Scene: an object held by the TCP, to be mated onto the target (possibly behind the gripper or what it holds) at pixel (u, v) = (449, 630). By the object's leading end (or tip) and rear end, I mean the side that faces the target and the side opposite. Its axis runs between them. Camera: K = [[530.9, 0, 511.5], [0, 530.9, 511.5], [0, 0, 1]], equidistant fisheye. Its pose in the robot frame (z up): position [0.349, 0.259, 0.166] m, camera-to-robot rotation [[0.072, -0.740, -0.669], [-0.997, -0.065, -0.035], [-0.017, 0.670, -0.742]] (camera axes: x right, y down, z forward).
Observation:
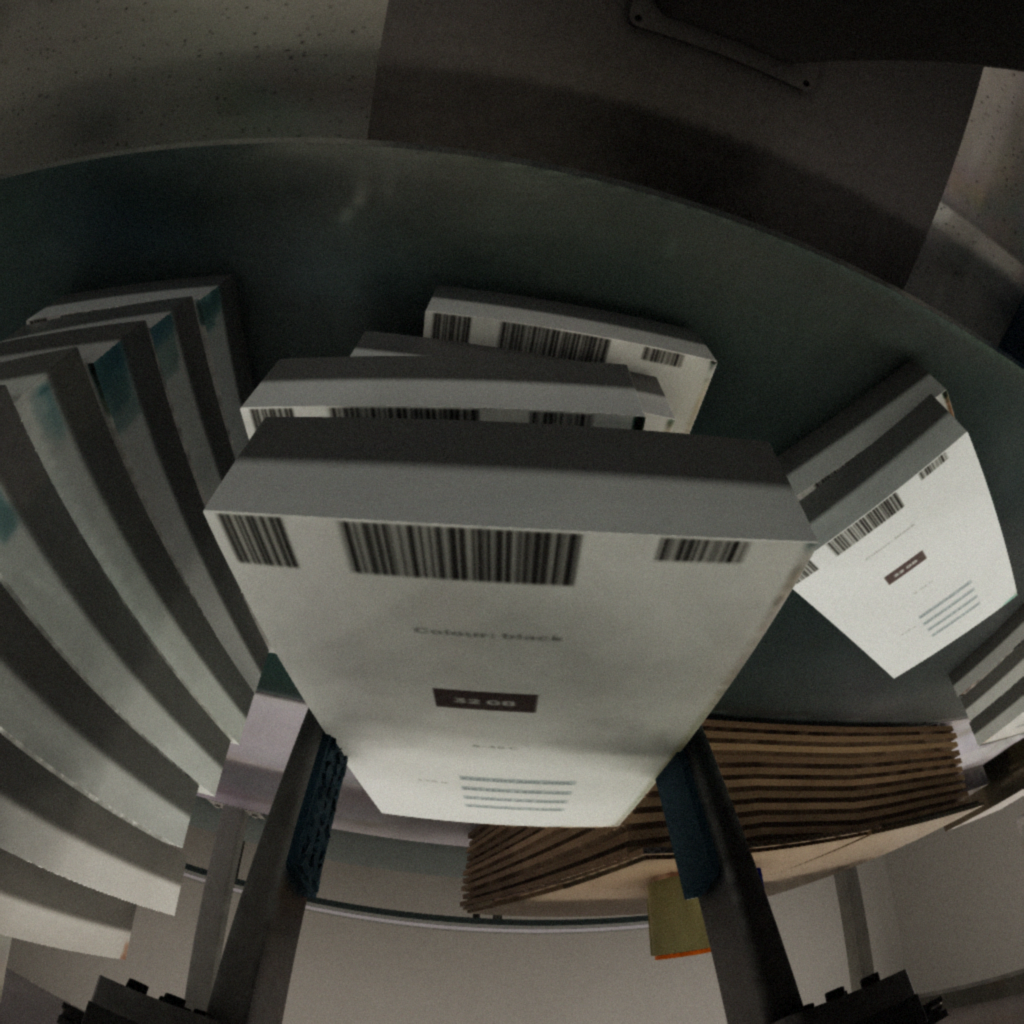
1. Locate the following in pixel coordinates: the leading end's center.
(506, 669)

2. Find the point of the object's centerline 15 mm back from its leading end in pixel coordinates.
(503, 720)

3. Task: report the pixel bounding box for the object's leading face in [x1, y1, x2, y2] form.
[264, 416, 769, 769]

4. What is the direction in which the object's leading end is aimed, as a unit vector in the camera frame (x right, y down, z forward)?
[0.05, -0.68, 0.73]

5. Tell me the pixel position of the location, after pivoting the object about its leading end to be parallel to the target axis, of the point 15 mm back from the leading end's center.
(505, 720)

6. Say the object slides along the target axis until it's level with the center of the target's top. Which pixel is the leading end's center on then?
(507, 614)

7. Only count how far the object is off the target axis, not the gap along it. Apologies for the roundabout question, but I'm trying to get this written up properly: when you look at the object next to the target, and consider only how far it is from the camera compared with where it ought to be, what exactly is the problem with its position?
It's too close to the camera

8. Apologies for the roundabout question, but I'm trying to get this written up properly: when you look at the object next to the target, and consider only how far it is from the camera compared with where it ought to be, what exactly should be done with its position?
Move it farther from the camera

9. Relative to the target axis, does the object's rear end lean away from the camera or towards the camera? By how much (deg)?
Away, 1 degree

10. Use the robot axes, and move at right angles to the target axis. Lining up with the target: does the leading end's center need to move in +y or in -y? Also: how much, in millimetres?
+y, 17 mm

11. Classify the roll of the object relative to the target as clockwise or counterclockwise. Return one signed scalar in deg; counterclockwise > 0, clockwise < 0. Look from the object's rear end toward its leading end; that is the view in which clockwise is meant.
0

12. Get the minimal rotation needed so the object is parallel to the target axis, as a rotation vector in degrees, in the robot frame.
[2, 1, 0]

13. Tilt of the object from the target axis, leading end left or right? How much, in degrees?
Right, 2 degrees

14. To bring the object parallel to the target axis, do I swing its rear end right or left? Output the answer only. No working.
Right

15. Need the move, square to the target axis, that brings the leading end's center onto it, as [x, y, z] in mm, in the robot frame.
[-10.2, 16.9, 0.0]

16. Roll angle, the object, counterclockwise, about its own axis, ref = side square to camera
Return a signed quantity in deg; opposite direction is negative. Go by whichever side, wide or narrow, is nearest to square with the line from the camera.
1
